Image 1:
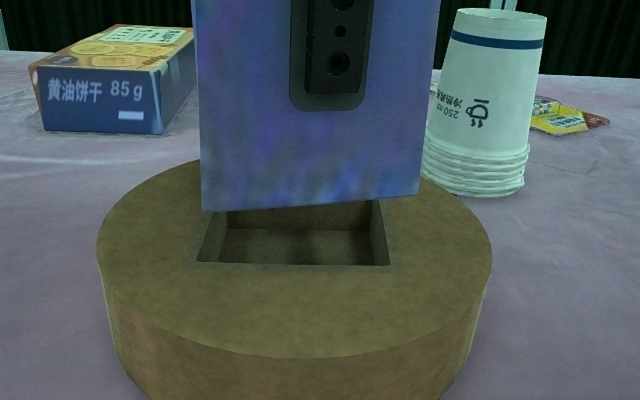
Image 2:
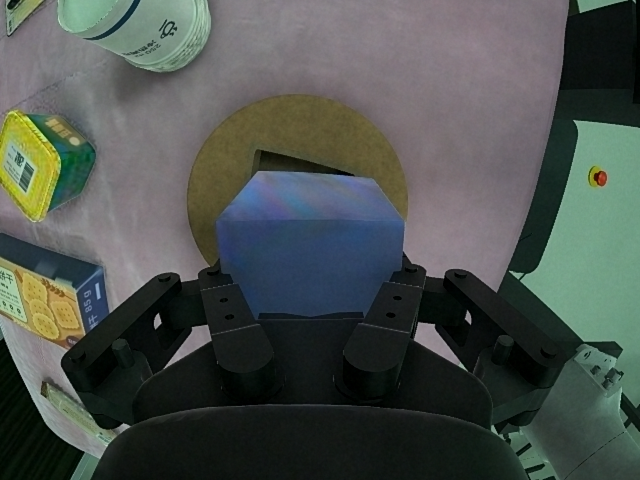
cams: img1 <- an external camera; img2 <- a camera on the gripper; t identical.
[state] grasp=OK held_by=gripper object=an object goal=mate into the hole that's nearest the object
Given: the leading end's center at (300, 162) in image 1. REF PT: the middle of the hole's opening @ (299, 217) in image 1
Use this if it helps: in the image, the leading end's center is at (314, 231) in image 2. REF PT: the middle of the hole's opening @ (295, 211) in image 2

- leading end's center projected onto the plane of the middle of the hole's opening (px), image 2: (314, 216)
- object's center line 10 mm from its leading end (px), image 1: (300, 137)
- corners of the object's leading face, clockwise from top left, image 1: (201, 134), (365, 128), (425, 199), (202, 214)
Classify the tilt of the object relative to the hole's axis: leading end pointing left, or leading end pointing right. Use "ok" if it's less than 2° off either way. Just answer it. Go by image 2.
ok
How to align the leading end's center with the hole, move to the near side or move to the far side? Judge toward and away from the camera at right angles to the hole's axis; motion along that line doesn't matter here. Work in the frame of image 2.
near side
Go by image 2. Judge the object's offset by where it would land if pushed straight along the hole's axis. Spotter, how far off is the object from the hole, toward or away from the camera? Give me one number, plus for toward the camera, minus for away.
-2.0 mm
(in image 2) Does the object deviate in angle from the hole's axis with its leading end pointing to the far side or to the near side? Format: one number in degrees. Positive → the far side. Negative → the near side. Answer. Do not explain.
-0.9
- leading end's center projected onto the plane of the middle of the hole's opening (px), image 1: (297, 234)
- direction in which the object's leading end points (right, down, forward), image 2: [-0.01, -0.37, 0.93]
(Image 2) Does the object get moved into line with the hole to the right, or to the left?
left
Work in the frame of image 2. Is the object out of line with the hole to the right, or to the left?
right
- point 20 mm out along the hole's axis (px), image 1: (300, 174)
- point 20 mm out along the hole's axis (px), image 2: (293, 219)
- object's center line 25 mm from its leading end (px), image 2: (314, 247)
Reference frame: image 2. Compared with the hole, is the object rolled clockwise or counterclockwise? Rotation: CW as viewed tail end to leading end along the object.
counterclockwise
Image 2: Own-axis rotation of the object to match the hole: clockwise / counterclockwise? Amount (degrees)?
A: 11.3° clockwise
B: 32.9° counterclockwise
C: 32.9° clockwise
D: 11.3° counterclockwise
A
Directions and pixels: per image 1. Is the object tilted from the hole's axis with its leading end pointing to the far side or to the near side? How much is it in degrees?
0.3° to the far side
